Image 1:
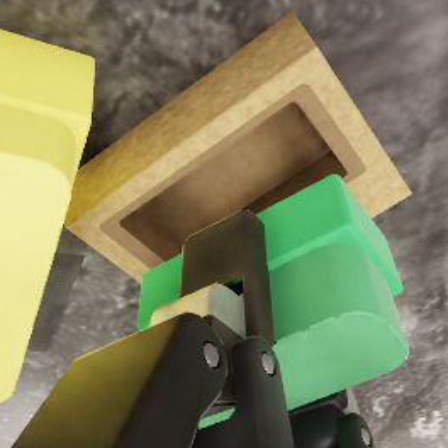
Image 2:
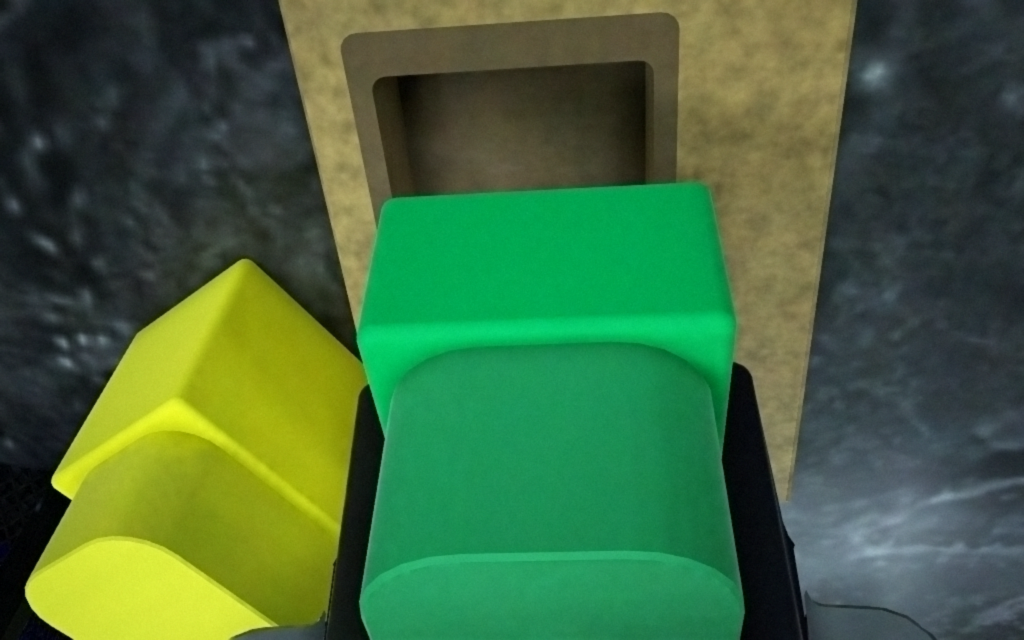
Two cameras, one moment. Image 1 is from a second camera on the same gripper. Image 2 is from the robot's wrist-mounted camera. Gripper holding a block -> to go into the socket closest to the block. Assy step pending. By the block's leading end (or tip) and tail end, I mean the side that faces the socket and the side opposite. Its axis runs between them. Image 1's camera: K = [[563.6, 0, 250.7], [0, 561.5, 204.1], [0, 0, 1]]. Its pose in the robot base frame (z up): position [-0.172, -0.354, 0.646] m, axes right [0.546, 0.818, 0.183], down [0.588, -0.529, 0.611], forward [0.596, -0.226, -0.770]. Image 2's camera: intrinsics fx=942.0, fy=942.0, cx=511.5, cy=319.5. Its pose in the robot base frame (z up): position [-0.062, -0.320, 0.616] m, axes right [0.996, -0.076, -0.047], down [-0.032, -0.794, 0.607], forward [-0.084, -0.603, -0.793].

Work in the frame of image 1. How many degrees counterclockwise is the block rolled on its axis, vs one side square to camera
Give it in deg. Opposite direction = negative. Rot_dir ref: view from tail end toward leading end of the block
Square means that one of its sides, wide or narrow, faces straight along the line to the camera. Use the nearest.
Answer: 28
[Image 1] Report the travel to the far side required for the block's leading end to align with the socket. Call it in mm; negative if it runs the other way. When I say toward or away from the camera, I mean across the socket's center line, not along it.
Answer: -3.4
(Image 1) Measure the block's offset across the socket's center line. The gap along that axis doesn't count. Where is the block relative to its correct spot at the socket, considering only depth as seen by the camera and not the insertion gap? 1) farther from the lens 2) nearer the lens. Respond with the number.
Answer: 1
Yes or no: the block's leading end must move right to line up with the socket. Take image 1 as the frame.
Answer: no
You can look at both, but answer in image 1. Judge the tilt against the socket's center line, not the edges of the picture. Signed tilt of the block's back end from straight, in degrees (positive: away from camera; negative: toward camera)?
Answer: +3°
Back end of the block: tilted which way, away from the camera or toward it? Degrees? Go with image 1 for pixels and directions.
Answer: Away from the camera, 3°
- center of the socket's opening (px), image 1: [234, 198]
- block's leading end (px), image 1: [262, 257]
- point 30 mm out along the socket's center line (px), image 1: [252, 264]
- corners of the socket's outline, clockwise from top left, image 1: [116, 222], [294, 99], [349, 174], [185, 278]
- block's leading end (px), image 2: [559, 404]
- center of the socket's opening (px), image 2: [530, 292]
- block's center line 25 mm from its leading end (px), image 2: [561, 597]
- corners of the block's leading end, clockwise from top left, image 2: [378, 196], [712, 179], [683, 546], [460, 550]
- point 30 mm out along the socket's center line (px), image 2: [522, 443]
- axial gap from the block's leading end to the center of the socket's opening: 25.4 mm
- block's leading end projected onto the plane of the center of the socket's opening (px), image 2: [561, 281]
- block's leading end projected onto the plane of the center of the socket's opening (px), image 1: [246, 203]
